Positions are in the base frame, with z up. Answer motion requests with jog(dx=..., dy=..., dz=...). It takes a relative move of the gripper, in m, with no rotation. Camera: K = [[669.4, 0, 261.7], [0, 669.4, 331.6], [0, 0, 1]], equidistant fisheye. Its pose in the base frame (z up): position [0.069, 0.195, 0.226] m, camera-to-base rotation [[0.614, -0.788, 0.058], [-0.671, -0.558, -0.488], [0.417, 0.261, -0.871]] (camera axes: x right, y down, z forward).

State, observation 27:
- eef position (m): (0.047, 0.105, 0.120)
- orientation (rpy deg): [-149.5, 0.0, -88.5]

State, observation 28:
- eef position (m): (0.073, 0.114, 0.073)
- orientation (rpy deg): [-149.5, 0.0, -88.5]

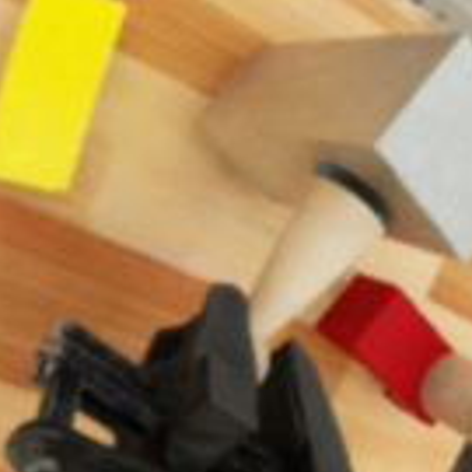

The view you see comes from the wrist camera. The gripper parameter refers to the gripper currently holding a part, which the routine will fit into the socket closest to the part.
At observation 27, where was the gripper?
(0.047, 0.105, 0.120)

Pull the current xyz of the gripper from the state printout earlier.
(0.073, 0.114, 0.073)

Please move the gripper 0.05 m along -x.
jog(dx=-0.050, dy=0.000, dz=0.000)
